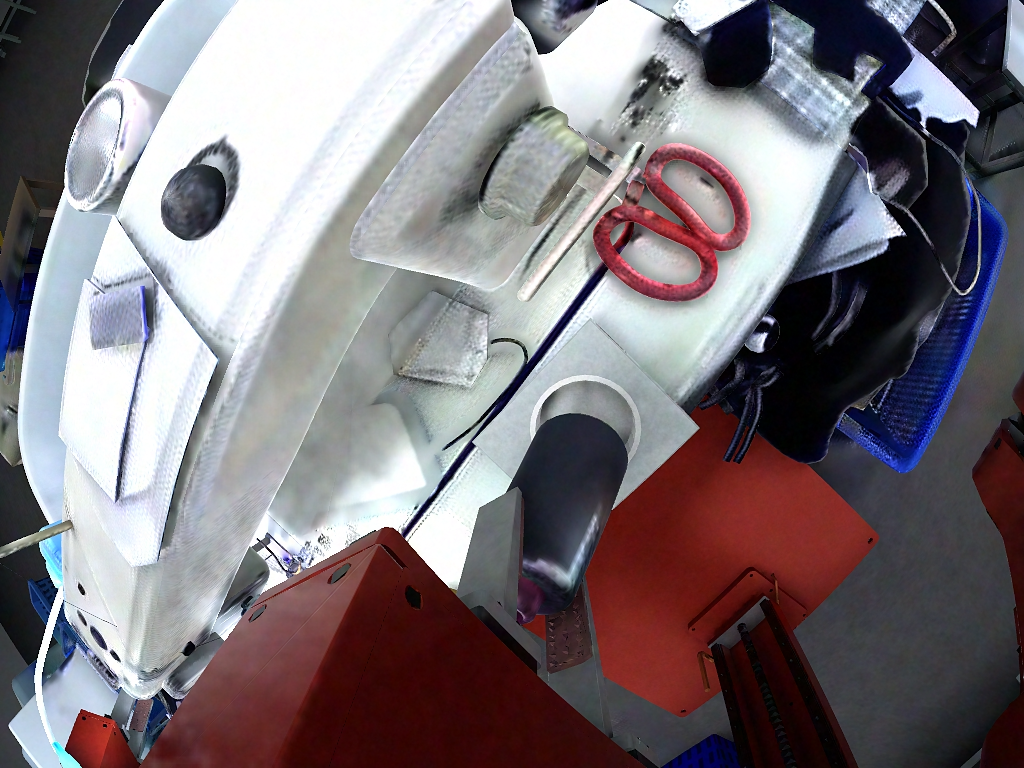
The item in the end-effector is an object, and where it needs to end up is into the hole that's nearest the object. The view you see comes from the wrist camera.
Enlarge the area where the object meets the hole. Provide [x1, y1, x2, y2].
[460, 350, 750, 640]
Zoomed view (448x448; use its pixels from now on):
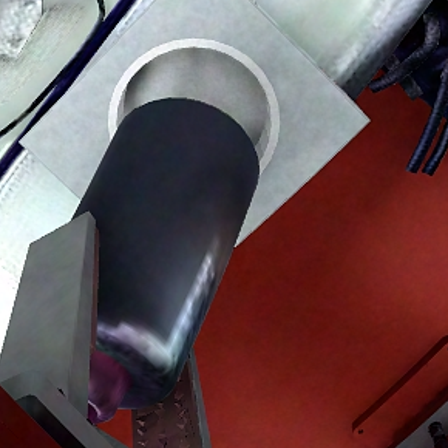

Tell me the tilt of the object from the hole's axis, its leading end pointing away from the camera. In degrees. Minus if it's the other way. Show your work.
Leading end at (188, 154)
50 mm back along its center line: (144, 254)
If it were straight, that would be at (182, 203)
The difference has a component of 61.3 px away from the camera
At about 3.03 px/mm, that's 61.3 / 3.03 = 20.2 mm
Its back end leans asin(20.2 / 50) = 24° that way, so its leading end points towards the camera
So: -24

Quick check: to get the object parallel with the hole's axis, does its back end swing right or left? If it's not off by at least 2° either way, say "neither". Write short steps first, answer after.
Leading end at (188, 154)
50 mm back along its center line: (144, 254)
If it were straight, that would be at (182, 203)
The difference has a component of 32.5 px left
At about 3.32 px/mm, that's 32.5 / 3.32 = 9.8 mm
Its back end leans asin(9.8 / 50) = 11° that way, so its leading end points right
So: Right

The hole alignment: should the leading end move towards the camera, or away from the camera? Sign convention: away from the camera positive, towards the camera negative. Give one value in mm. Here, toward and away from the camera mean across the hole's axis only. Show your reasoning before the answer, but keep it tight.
Leading end at (188, 154), hole at (193, 124)
Gap along the axis ≈ 18.3 mm
Pushed straight in, it lands at (189, 140)
Its miss has a component of 16.7 px away from the camera
Scale that way ≈ 2.52 px/mm
Offset = 16.7 / 2.52 = 6.6 mm
So: -6.6
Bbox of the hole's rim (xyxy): [117, 47, 270, 196]
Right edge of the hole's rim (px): (271, 131)
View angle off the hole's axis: 15°
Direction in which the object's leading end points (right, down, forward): [0.38, -0.52, 0.77]
